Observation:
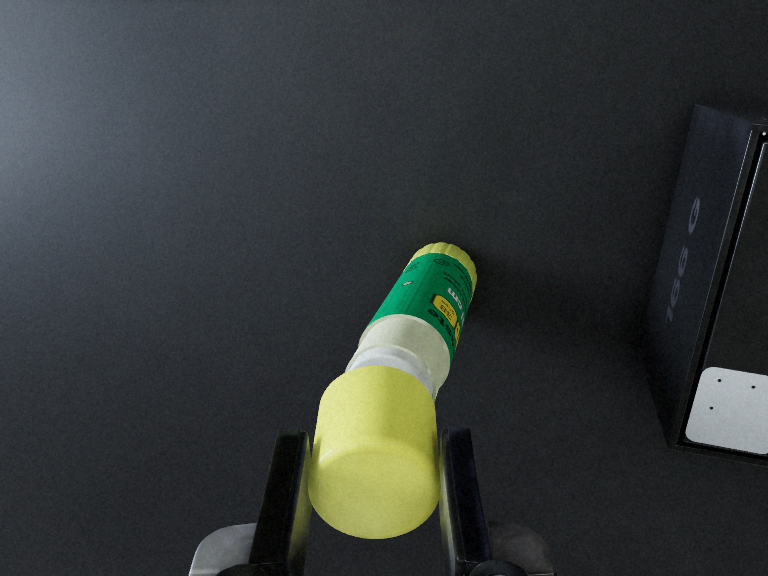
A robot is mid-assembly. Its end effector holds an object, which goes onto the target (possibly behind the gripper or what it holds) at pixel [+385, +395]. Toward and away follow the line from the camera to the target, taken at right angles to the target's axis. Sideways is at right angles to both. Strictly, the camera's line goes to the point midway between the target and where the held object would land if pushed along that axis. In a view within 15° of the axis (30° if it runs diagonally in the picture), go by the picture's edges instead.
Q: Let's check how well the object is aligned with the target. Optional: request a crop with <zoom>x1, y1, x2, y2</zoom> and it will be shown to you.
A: <zoom>260, 270, 510, 520</zoom>
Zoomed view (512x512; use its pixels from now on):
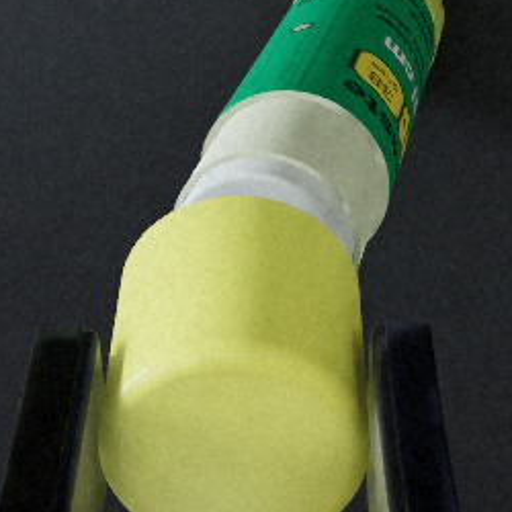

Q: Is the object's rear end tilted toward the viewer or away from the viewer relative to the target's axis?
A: Away

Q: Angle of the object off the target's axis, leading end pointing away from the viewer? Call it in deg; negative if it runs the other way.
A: -3

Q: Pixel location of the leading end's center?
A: x=240, y=294

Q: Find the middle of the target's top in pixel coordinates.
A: x=256, y=257

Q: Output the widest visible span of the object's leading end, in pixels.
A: 237

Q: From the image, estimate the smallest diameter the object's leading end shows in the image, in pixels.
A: 190

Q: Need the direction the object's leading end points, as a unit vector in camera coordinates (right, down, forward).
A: [0.02, -0.46, 0.89]

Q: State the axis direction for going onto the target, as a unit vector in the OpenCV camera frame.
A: [0.22, -0.32, 0.92]

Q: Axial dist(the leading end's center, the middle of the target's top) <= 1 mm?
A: No

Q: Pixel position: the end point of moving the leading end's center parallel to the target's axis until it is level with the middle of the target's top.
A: x=257, y=258

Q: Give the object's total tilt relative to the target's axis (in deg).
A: 14
